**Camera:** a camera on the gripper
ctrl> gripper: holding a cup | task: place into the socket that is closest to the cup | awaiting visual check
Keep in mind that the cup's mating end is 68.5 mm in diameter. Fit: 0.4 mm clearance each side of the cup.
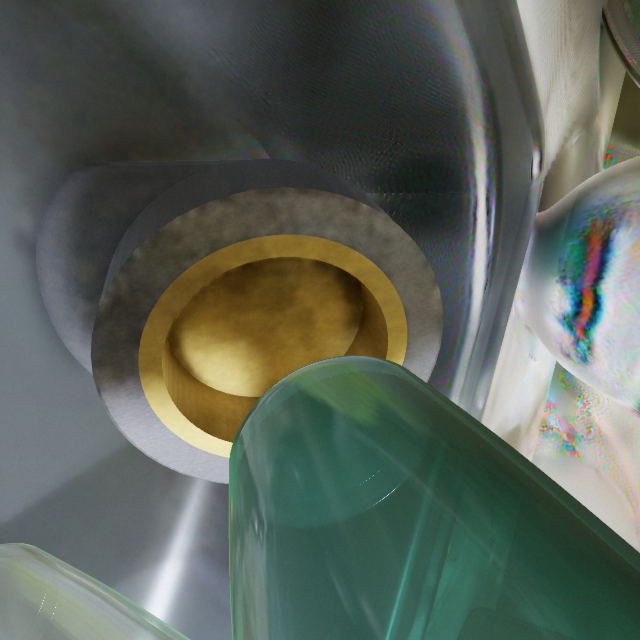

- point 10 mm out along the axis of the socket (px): (286, 381)
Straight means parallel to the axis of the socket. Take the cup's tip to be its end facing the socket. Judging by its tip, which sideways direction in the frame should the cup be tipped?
Right
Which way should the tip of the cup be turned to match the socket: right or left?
Right
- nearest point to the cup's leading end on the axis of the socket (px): (293, 403)
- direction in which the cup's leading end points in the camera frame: [-0.33, -0.49, 0.81]
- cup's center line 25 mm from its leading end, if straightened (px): (354, 504)
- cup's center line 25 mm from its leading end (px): (363, 501)
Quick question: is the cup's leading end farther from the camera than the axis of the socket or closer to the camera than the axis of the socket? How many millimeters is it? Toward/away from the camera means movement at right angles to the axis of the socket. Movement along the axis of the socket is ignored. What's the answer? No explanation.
16.0 mm farther
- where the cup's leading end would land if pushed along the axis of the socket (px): (314, 392)
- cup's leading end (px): (329, 435)
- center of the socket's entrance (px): (280, 361)
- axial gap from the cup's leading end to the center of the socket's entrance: 20.1 mm
